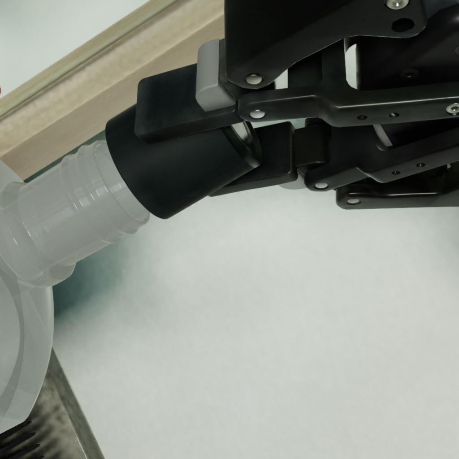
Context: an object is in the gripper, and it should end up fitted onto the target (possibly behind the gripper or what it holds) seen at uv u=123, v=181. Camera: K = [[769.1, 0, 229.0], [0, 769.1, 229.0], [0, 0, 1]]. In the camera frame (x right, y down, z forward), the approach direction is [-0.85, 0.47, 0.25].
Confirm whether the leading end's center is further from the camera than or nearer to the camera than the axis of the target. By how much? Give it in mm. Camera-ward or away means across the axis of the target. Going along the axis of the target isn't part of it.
Further, 3.5 mm
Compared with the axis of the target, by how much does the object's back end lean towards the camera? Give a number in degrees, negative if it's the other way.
1
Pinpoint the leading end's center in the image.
(139, 169)
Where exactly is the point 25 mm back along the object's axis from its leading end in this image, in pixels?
(197, 135)
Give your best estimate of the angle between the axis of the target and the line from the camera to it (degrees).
71°
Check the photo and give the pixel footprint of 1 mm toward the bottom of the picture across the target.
2.8
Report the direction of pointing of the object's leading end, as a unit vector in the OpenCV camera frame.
[-0.85, 0.46, 0.26]
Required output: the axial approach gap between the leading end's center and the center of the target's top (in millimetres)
6.3 mm
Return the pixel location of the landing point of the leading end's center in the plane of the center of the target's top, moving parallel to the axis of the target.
(125, 178)
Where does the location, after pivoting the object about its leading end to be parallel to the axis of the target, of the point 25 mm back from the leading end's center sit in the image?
(197, 135)
